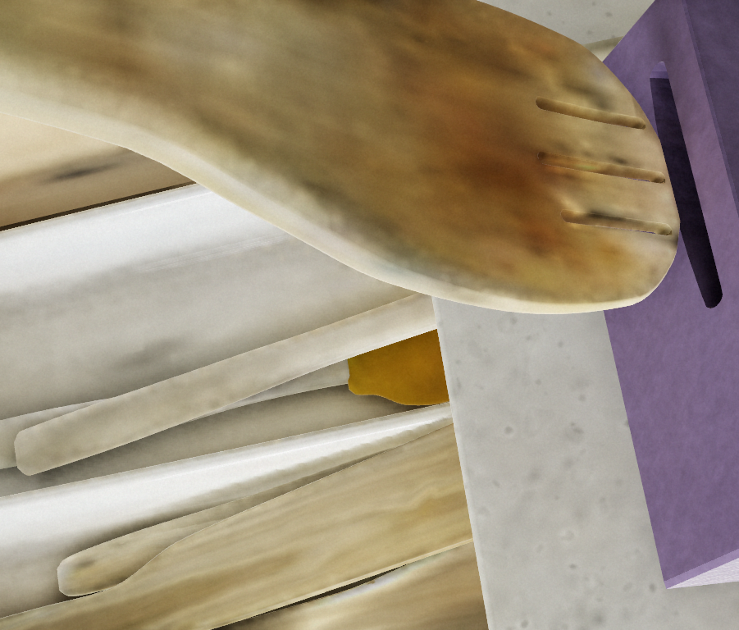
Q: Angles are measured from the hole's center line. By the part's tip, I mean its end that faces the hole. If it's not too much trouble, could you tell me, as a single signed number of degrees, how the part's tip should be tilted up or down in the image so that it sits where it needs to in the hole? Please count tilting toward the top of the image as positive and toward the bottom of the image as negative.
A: +8°
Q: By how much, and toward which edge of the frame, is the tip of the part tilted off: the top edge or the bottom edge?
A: 8° toward the bottom edge
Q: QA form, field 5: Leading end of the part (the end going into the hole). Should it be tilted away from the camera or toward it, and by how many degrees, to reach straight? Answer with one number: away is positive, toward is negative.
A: -17°
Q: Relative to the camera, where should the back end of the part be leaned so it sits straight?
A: Away from the camera
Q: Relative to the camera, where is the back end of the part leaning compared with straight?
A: Toward the camera
